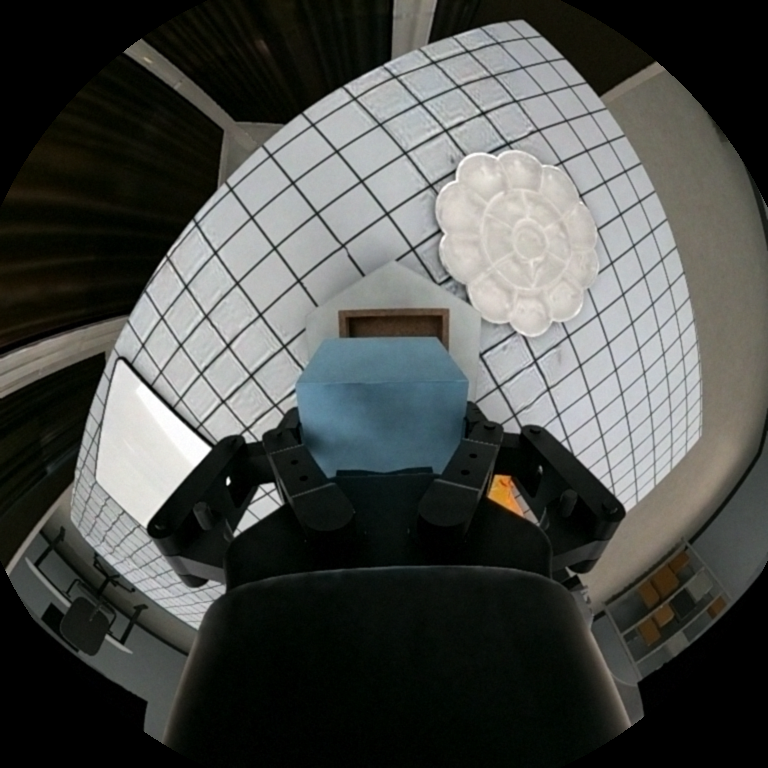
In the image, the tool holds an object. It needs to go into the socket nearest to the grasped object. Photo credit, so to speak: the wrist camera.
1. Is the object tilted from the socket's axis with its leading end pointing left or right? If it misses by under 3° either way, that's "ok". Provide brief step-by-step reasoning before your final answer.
Leading end at (381, 388)
50 mm back along its center line: (382, 429)
If it were straight, that would be at (381, 423)
The difference has a component of 0.5 px right
At about 1.96 px/mm, that's 0.5 / 1.96 = 0.3 mm
Its tail end leans asin(0.3 / 50) = 0° that way
=> ok
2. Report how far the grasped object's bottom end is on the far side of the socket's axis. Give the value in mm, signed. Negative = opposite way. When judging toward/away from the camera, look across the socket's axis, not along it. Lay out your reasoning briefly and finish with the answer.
Leading end at (381, 388), socket at (394, 362)
Gap along the axis ≈ 36.7 mm
Pushed straight in, it lands at (381, 372)
Its miss has a component of 8.4 px away from the camera
Scale that way ≈ 1.23 px/mm
Offset = 8.4 / 1.23 = 6.8 mm
=> 6.8
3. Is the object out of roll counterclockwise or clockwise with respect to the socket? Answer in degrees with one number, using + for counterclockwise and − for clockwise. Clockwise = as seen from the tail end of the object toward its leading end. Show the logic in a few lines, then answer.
Across its leading end, its midline runs from (328, 389) to (434, 387)
Matched to the socket, that would run from (328, 390) to (434, 387)
So it's rolled about 1° clockwise
=> -1
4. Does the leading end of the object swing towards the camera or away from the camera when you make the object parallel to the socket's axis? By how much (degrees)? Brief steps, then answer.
If it were straight, the object would be seen about 20° from end-on
It's seen about 25° from end-on
Its tail end leans 25 - 20 = 5° away from the camera, so its leading end points towards the camera
=> 5° away
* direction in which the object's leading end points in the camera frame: [-0.03, -0.40, 0.91]
